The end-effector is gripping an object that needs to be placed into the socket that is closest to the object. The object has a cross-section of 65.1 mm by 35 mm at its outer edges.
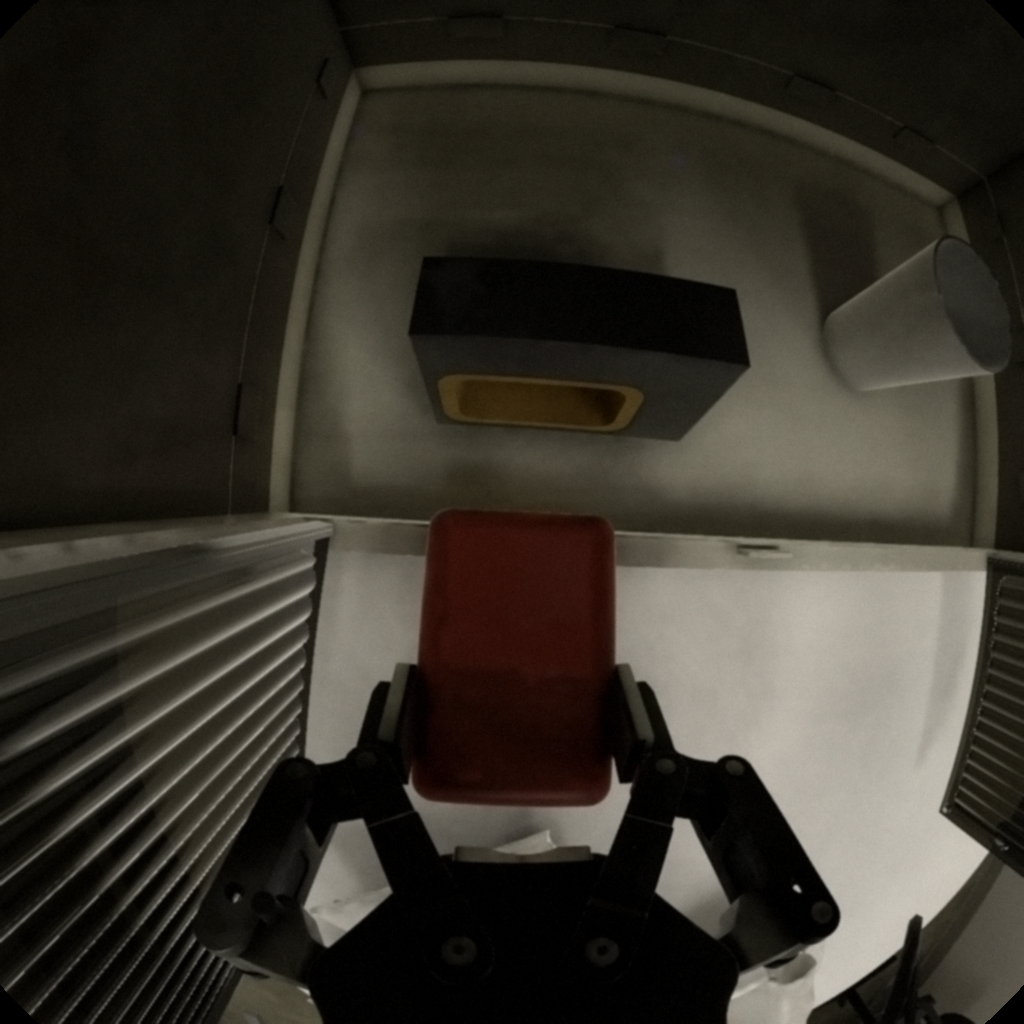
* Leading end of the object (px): [521, 520]
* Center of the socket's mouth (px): [539, 404]
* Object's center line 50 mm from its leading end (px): [516, 658]
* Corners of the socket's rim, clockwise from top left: [453, 378], [630, 391], [610, 428], [460, 418]
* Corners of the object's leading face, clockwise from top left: [438, 503], [607, 512], [592, 535], [446, 528]
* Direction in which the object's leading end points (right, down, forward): [0.04, -0.94, 0.33]
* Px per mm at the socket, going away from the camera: 1.1
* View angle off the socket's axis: 64°
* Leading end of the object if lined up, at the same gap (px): [534, 523]
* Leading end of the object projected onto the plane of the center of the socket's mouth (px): [527, 401]
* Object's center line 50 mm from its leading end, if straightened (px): [514, 658]

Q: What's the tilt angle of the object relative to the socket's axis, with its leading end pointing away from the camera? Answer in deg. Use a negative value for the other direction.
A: 6

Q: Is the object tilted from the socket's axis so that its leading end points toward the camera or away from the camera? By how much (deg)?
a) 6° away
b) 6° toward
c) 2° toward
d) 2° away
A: a

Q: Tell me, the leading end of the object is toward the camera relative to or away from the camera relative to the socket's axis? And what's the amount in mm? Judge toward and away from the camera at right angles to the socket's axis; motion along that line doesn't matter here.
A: Toward, 2.9 mm

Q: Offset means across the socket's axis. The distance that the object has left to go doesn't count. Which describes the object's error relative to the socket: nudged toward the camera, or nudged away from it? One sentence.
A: It's nudged toward the camera.

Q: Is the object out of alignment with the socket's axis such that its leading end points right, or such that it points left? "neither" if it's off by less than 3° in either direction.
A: neither

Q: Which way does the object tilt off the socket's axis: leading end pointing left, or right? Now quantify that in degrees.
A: Left, 1°

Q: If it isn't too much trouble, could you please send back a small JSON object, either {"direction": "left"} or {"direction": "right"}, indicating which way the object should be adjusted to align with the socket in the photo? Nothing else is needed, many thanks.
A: {"direction": "right"}

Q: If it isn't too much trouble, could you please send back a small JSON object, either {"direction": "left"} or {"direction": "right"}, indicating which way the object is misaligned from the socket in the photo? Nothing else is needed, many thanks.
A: {"direction": "left"}
